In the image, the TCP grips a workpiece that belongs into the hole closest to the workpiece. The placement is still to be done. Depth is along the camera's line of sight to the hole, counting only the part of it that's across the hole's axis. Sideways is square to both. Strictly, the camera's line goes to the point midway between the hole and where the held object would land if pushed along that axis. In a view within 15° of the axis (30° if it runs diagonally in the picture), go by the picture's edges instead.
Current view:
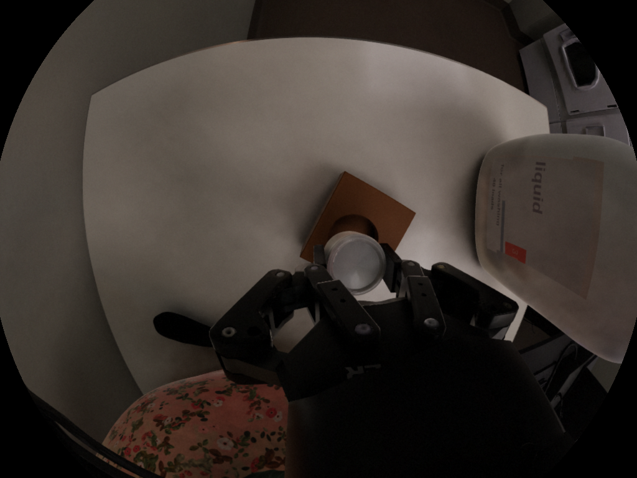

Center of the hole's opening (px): (353, 240)
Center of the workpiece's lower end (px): (349, 259)
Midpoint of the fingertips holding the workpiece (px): (350, 255)
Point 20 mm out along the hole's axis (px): (356, 246)
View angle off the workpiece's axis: 14.4°
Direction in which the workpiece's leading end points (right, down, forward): [-0.02, -0.11, 0.99]
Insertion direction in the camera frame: [-0.01, -0.22, 0.97]
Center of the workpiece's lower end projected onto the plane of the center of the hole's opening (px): (345, 251)
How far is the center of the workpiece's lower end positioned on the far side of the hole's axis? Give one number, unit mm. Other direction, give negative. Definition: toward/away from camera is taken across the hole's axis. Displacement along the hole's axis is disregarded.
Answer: 5.4
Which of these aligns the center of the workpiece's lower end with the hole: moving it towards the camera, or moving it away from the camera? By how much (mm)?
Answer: Towards, 5.4 mm
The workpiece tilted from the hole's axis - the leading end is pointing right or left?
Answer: Left
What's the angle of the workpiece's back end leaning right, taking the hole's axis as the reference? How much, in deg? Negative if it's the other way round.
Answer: 3.8
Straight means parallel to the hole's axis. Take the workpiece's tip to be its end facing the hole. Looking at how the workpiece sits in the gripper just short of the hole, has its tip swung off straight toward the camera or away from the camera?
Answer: Its tip has swung 5.6° away from the camera.
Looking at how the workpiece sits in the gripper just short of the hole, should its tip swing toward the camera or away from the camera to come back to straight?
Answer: Its tip should swing 5.6° toward the camera.
